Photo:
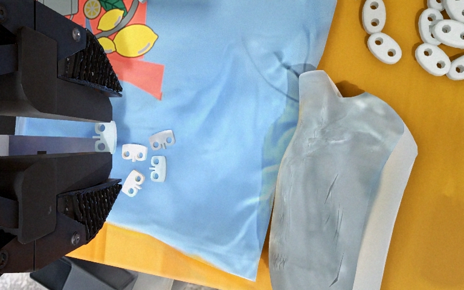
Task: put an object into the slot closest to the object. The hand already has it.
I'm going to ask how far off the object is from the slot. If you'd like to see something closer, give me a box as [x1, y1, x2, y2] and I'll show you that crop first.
[0, 50, 160, 210]
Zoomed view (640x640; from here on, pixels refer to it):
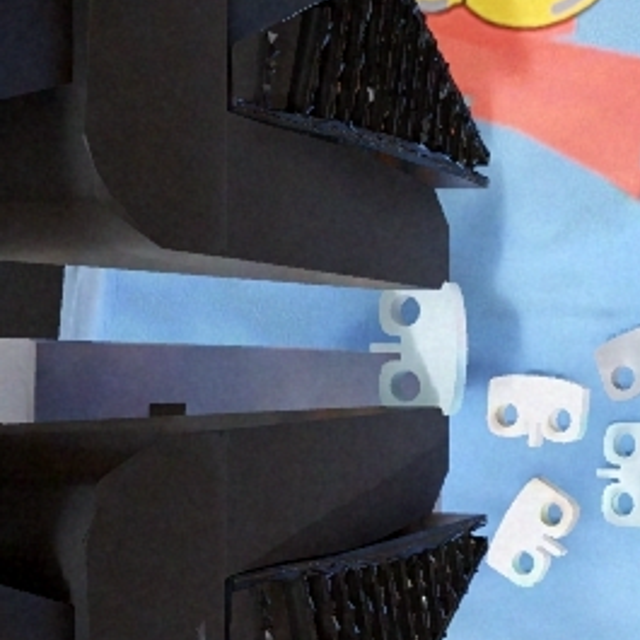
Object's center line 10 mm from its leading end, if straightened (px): [441, 349]
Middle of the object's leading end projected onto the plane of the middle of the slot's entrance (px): [217, 344]
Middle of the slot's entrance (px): [166, 482]
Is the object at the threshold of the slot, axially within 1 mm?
No
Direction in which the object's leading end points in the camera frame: [-0.99, -0.01, 0.11]
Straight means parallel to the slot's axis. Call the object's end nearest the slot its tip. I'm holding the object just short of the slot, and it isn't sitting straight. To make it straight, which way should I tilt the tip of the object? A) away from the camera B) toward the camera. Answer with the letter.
A
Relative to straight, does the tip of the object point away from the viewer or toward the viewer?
toward
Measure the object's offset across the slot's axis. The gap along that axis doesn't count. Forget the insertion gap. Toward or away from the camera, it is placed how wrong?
Too far away from the camera
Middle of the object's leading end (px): [375, 347]
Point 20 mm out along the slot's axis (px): [297, 488]
